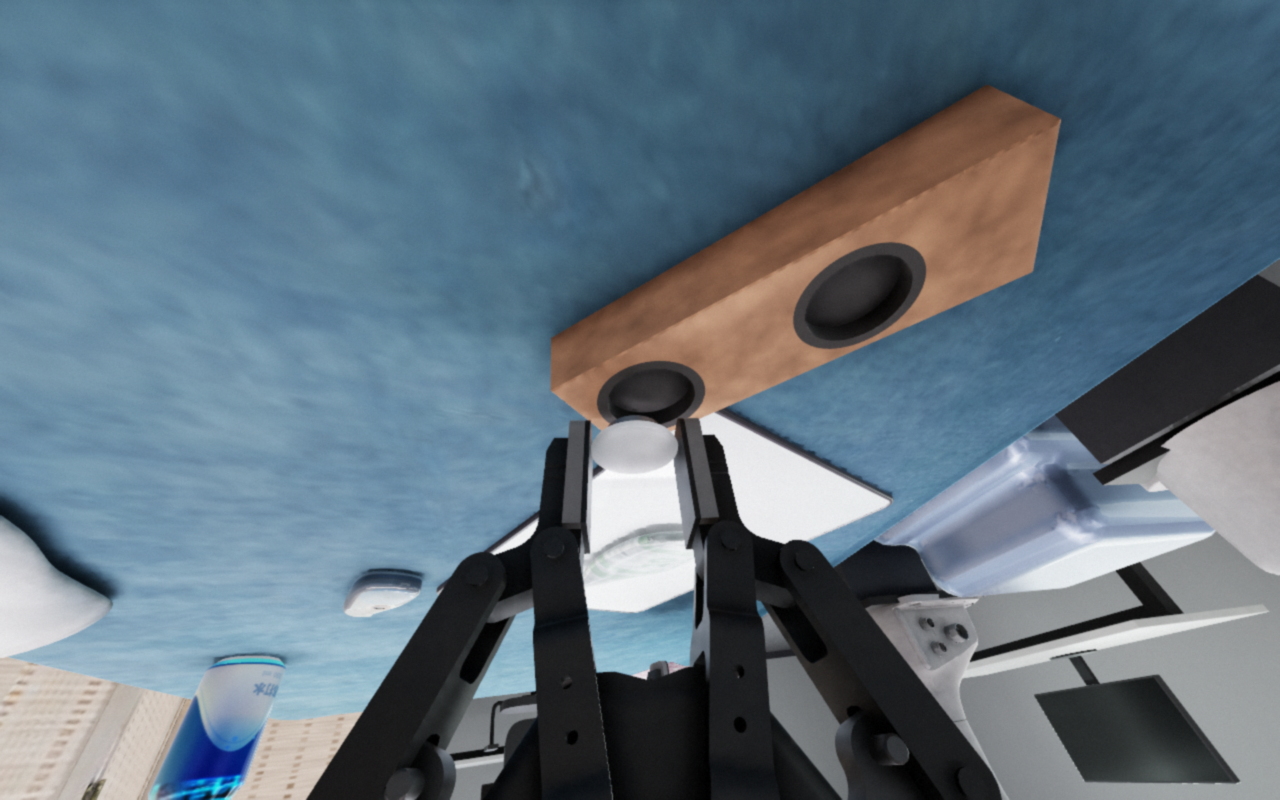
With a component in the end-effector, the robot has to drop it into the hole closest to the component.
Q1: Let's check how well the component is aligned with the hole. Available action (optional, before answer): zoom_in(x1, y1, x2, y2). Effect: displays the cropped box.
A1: zoom_in(530, 290, 790, 550)
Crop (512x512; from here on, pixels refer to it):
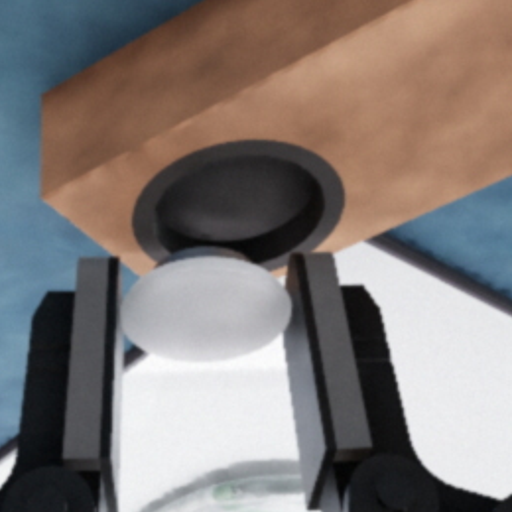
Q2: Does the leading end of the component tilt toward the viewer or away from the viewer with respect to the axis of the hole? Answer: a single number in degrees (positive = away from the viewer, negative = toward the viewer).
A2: -1
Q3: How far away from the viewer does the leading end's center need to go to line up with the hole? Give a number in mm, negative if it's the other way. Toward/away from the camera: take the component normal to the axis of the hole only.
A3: +1.2
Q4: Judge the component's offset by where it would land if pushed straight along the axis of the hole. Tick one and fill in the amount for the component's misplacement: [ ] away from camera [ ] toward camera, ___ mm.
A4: Toward camera, 1.2 mm
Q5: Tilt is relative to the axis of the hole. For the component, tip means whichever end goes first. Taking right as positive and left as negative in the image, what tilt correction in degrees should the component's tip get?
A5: -4°
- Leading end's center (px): (203, 279)
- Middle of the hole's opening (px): (239, 216)
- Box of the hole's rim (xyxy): [152, 155, 324, 267]
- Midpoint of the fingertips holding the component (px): (206, 315)
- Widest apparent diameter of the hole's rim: 174 px
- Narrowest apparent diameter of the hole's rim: 109 px
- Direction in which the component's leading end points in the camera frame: [-0.06, -0.78, 0.62]
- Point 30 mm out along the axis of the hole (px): (264, 353)
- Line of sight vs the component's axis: 55°
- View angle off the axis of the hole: 51°
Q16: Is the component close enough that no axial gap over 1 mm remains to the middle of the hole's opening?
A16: No
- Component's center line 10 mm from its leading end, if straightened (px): (210, 326)
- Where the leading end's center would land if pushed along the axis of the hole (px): (195, 219)
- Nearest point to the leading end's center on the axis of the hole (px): (250, 275)
